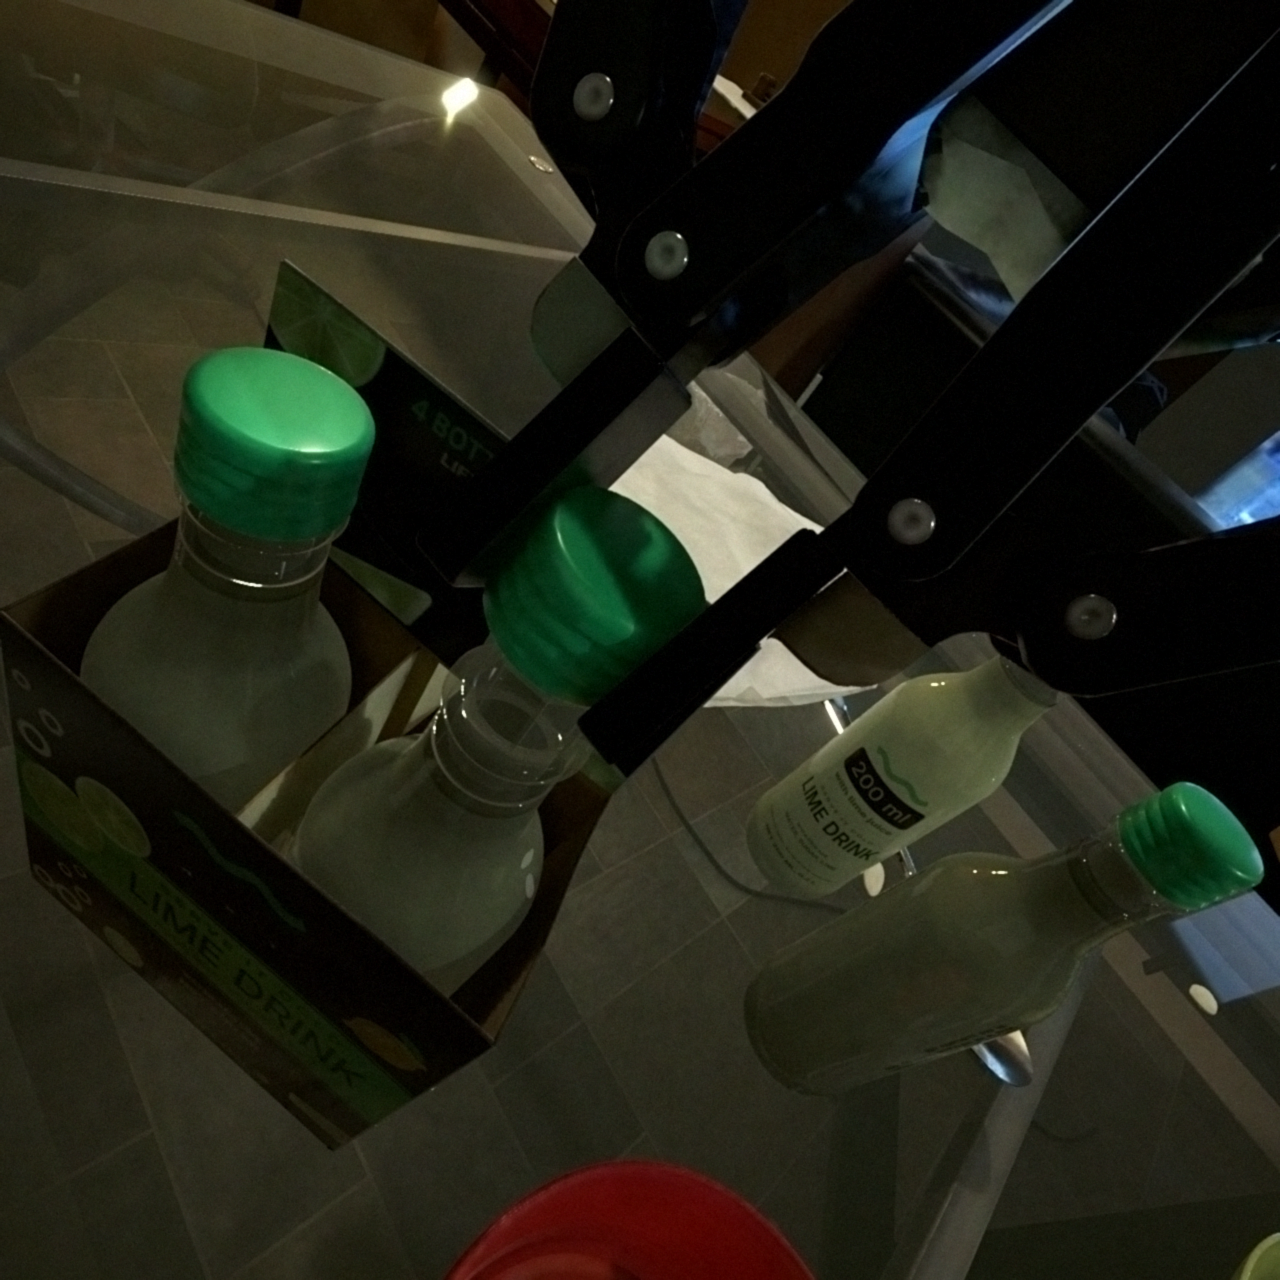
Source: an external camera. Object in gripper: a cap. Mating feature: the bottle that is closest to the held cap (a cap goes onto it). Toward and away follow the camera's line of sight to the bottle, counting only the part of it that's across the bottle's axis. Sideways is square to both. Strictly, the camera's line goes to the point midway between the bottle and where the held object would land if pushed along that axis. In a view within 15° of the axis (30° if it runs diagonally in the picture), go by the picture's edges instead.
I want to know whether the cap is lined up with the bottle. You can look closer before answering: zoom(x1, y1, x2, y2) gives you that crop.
zoom(400, 440, 720, 760)
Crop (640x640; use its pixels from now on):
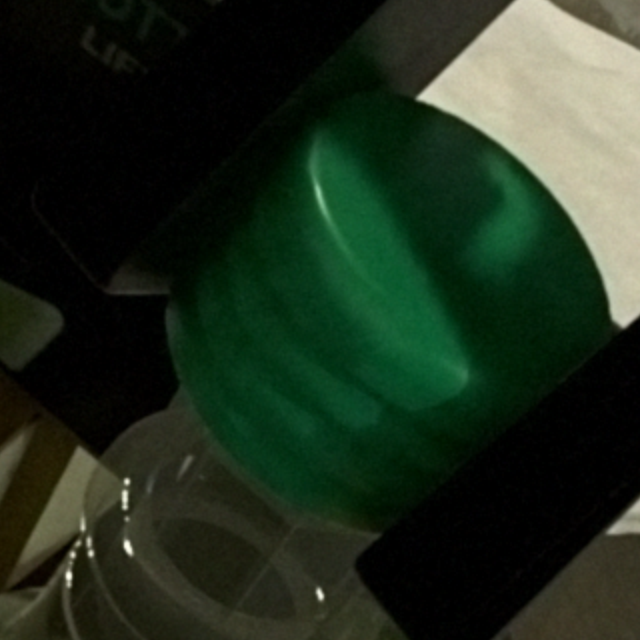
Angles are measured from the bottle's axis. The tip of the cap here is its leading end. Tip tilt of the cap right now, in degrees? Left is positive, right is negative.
+7°
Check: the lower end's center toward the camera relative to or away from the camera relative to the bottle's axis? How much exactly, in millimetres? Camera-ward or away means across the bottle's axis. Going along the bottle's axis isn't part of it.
toward, 0.6 mm
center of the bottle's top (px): (326, 422)
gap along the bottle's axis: 4.1 mm
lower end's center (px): (328, 381)
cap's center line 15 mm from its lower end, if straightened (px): (425, 237)
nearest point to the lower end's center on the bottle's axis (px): (350, 388)
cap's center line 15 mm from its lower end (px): (450, 249)
